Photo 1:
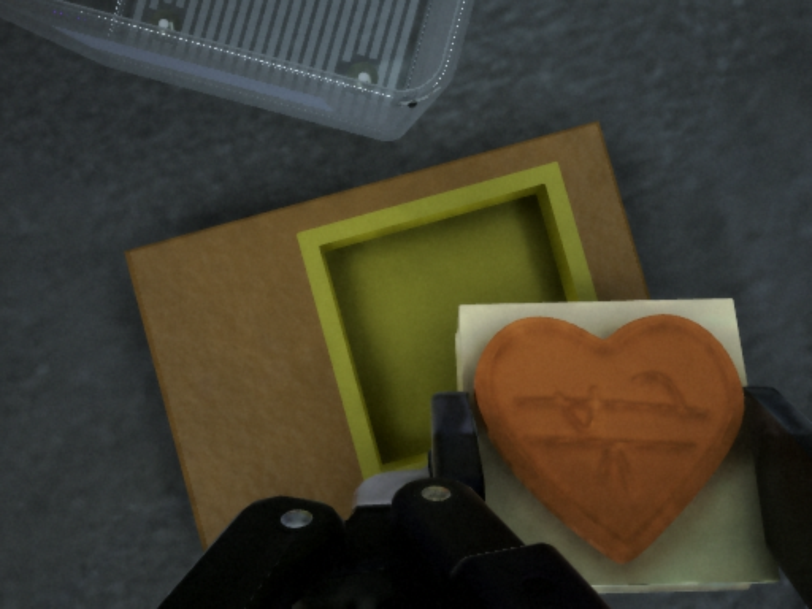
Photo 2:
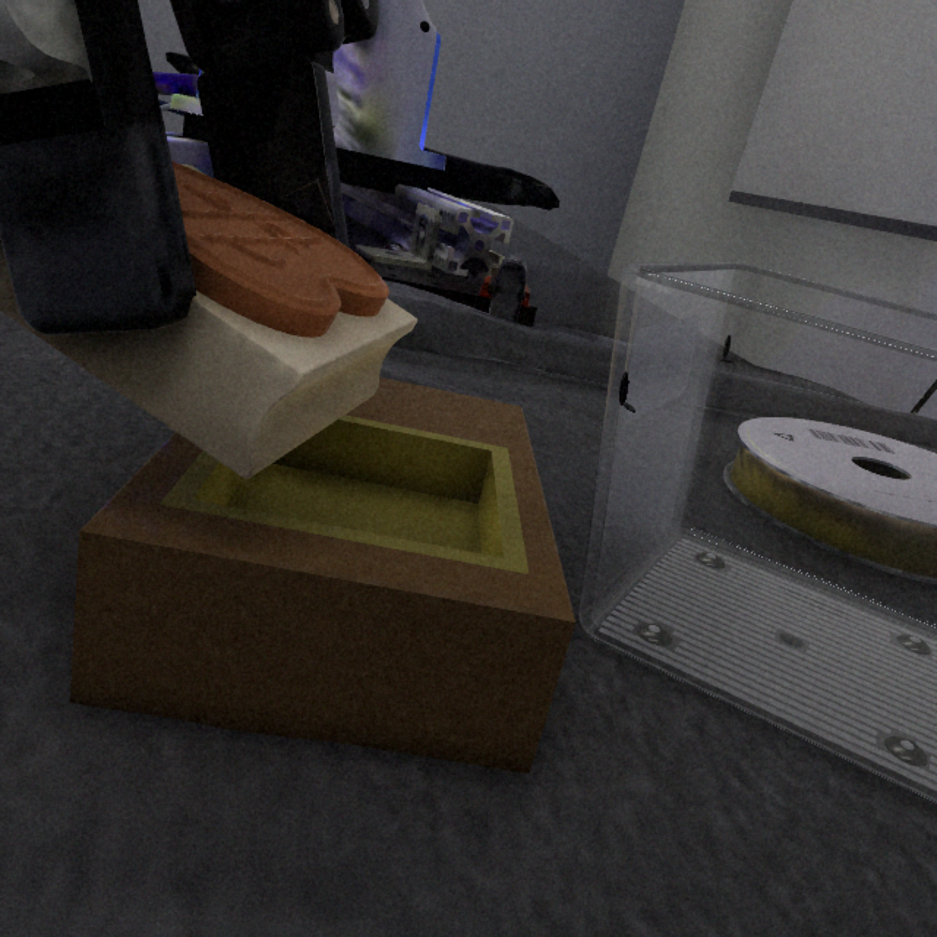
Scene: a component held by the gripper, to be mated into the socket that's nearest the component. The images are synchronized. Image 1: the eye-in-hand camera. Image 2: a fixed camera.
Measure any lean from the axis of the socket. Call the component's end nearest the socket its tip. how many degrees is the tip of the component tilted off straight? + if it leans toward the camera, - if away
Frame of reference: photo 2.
-7°
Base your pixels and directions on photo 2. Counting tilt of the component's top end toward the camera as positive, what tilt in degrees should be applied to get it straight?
-7°
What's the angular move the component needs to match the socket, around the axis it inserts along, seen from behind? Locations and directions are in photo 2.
14 degrees counterclockwise
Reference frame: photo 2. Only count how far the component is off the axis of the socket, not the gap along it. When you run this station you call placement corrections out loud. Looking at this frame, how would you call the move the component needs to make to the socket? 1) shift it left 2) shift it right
2
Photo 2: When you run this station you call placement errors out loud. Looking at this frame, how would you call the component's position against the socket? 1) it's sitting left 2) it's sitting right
1
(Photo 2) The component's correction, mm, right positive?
33 mm
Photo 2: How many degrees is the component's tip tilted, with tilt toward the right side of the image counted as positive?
-18°
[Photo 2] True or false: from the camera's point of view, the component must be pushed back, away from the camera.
True
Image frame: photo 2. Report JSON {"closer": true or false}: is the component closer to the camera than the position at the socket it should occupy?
{"closer": true}
